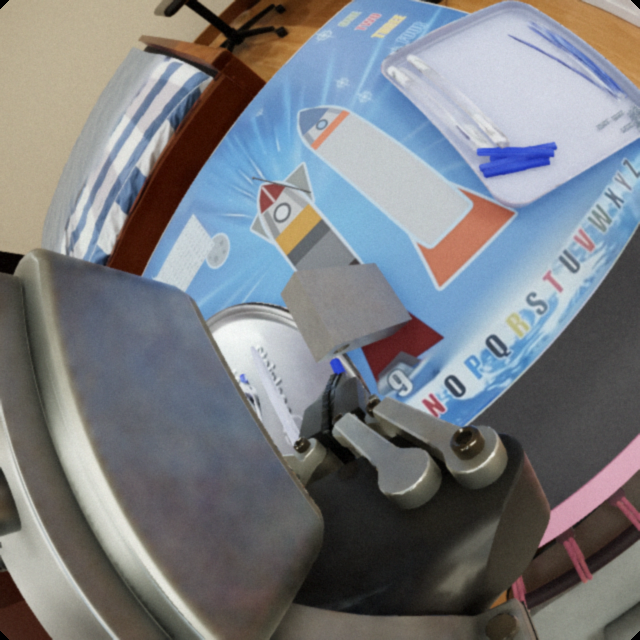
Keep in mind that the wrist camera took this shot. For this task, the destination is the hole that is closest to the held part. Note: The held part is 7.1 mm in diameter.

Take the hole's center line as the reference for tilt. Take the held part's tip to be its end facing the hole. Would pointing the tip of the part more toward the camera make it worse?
No

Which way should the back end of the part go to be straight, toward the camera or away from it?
Away from the camera, by 14.0°.

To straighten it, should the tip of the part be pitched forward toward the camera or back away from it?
The tip should be pitched forward toward the camera.

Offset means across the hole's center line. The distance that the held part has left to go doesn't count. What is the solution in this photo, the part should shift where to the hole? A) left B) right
B

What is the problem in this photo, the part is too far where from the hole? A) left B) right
A
